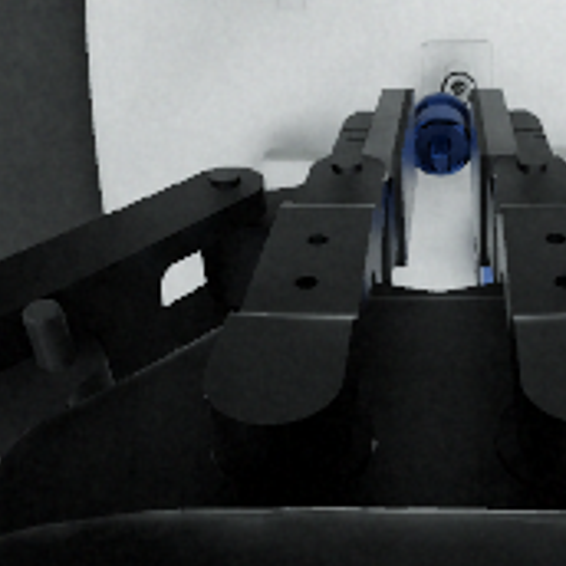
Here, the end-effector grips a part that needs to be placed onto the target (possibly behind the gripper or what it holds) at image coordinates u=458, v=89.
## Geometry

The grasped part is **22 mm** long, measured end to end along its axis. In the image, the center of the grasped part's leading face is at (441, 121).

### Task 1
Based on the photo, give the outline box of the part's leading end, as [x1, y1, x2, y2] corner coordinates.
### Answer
[409, 91, 472, 150]
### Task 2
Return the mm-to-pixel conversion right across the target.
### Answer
4.3
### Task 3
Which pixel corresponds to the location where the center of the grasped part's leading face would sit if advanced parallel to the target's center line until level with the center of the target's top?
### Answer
(440, 113)
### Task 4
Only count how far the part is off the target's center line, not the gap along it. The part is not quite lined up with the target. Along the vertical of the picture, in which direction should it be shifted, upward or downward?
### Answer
Upward
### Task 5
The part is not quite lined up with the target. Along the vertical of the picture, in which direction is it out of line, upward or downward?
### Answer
Downward
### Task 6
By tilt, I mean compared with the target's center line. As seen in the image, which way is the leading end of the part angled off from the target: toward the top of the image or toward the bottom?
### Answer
top
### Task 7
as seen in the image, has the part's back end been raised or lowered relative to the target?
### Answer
it's been lowered.
